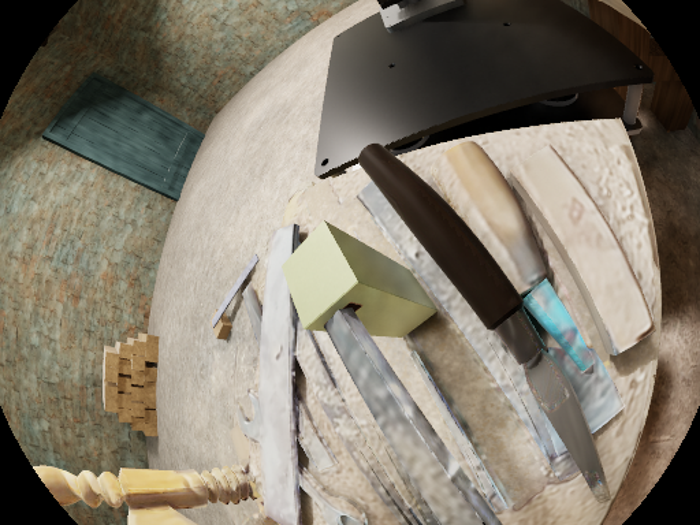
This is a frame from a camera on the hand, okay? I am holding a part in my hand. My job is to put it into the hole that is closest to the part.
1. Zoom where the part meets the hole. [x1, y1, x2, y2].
[260, 290, 430, 460]
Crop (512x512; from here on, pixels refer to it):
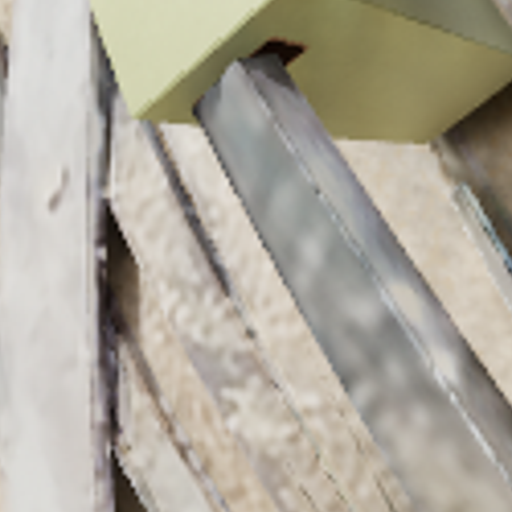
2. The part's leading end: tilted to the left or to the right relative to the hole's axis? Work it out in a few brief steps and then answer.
Leading end at (230, 78)
50 mm back along its center line: (421, 388)
If it were straight, that would be at (390, 405)
The difference has a component of 35.5 px to the right
At about 8.21 px/mm, that's 35.5 / 8.21 = 4.3 mm
Its rear end leans asin(4.3 / 50) = 5° that way, so its leading end points to the left
So: left
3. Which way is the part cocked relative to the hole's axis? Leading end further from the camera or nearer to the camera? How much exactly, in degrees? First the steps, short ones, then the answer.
If it were straight, the part would be seen about 64° from end-on
It's seen about 66° from end-on
Its rear end leans 66 - 64 = 2° further from the camera, so its leading end points nearer to the camera
So: 2 degrees nearer
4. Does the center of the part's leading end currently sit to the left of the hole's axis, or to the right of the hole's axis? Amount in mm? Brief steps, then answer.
Leading end at (230, 78), hole at (252, 75)
Gap along the axis ≈ 0.7 mm
Pushed straight in, it lands at (228, 74)
Its miss has a component of 20.8 px to the left
Scale that way ≈ 6.89 px/mm
Offset = 20.8 / 6.89 = 3.0 mm
So: 3.0 mm left
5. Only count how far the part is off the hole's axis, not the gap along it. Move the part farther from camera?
Yes
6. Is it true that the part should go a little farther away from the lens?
Yes
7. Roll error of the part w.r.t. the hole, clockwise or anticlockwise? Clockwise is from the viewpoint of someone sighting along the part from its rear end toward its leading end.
anticlockwise
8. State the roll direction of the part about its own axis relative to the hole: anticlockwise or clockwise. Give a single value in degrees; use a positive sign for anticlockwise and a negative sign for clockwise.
+16
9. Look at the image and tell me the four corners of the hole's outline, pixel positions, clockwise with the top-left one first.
(196, 101), (270, 39), (307, 48), (236, 107)
